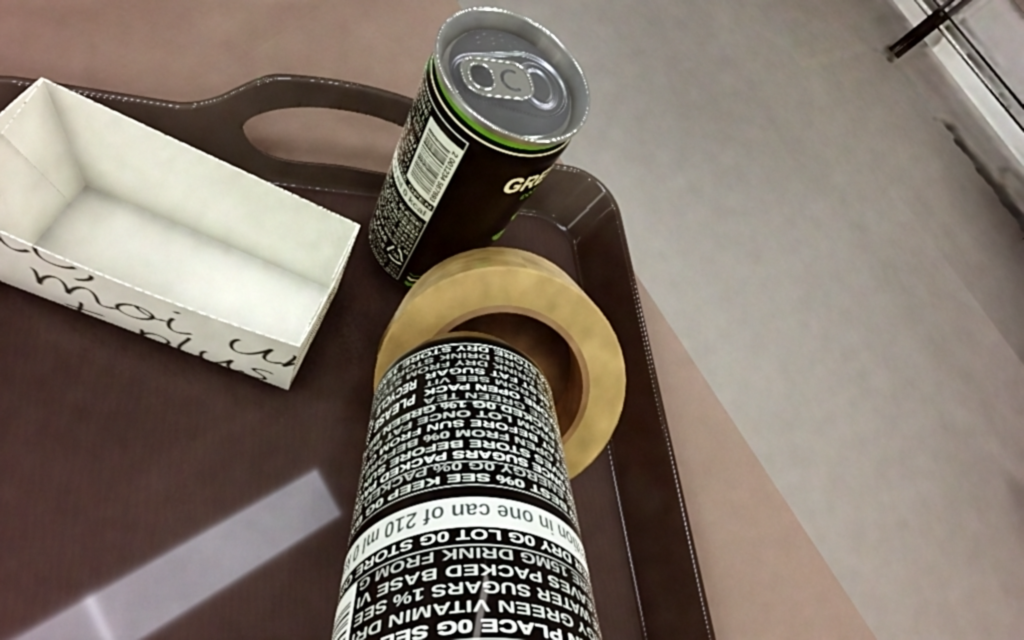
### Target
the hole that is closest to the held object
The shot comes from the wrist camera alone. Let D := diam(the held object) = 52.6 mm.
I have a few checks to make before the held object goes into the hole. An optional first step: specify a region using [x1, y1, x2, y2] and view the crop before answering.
[230, 140, 730, 640]
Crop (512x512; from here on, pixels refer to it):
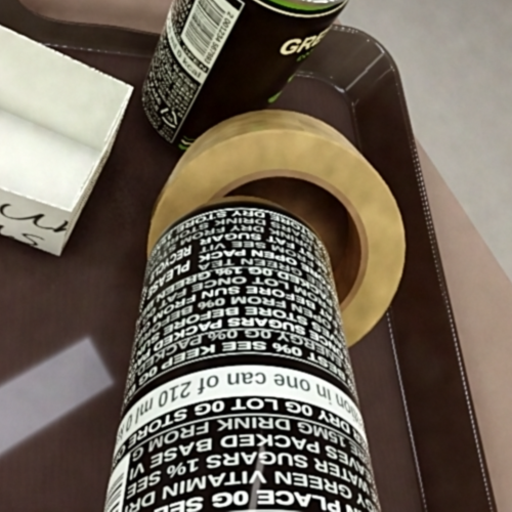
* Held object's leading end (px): (239, 252)
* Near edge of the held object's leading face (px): (232, 194)
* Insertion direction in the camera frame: [-0.08, -0.26, 0.96]
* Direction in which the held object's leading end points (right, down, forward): [-0.08, -0.57, 0.82]
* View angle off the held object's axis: 41.3°
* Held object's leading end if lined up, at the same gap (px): (280, 270)
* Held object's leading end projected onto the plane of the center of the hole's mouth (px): (239, 240)
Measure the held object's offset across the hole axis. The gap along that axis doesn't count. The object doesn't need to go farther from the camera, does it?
Yes, it does.
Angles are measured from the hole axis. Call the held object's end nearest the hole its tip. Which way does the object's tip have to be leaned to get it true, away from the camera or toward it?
Away
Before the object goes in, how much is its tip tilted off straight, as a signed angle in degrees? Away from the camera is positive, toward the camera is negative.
-19.4°
